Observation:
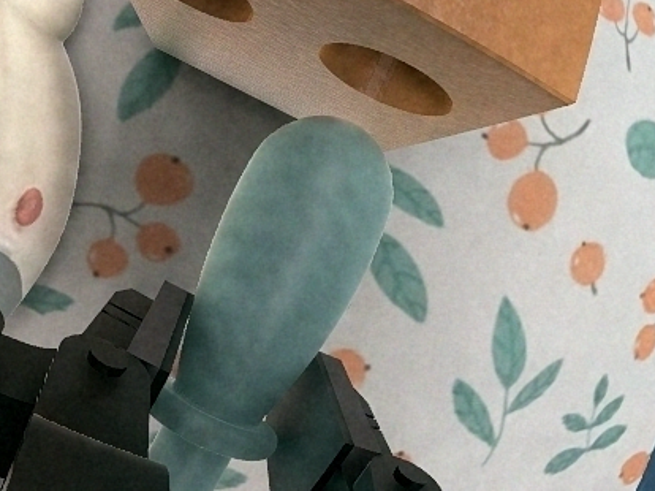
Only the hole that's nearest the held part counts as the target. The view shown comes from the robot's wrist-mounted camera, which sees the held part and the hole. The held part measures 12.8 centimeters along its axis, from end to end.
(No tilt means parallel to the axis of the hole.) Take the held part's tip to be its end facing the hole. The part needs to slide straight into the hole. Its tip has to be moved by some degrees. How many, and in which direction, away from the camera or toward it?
11 degrees, toward the camera.
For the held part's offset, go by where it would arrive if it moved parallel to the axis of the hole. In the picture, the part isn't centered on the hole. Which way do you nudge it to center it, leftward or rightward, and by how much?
Rightward, 3.4 mm
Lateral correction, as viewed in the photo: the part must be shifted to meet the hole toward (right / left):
Right
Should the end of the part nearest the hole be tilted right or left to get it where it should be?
right
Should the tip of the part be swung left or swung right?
It should be swung right.
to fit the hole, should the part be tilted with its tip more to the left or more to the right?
right
